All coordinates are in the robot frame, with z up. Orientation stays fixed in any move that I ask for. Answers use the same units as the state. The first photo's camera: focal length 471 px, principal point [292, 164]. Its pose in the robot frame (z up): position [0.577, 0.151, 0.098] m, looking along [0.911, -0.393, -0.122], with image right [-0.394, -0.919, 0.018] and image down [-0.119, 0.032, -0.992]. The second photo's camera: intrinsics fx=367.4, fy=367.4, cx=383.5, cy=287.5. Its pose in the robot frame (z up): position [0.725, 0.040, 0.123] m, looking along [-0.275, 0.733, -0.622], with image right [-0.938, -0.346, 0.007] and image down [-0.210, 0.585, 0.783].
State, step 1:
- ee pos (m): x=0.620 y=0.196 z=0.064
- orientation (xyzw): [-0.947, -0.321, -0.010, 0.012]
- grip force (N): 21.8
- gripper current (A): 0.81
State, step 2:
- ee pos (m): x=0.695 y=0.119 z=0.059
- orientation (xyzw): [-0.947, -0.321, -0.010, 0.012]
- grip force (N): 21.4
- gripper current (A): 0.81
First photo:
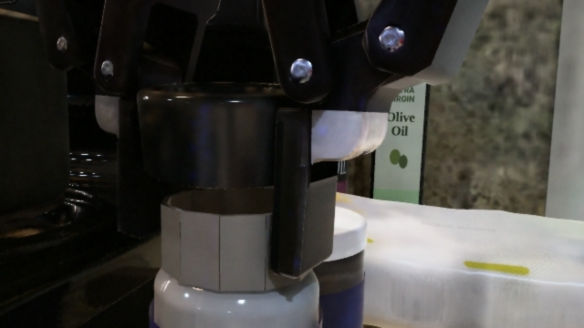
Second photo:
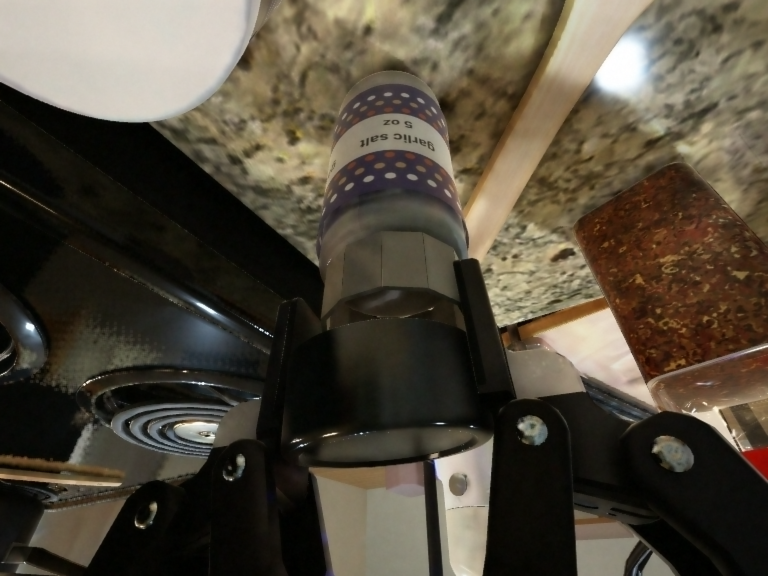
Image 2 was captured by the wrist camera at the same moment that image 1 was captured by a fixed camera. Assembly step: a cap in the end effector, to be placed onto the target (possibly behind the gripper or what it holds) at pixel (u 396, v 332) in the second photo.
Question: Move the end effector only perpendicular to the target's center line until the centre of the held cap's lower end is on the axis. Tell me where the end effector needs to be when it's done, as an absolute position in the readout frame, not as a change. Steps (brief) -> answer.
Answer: Now at x=0.695 y=0.119 z=0.059
Move by x=-0.003 y=-0.001 z=0.000
x: 0.695 - 0.003 = 0.692
y: 0.119 - 0.001 = 0.118
z: 0.059 + 0.000 = 0.059
=> x=0.692 y=0.118 z=0.059
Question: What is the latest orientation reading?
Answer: [-0.947, -0.321, -0.010, 0.012]
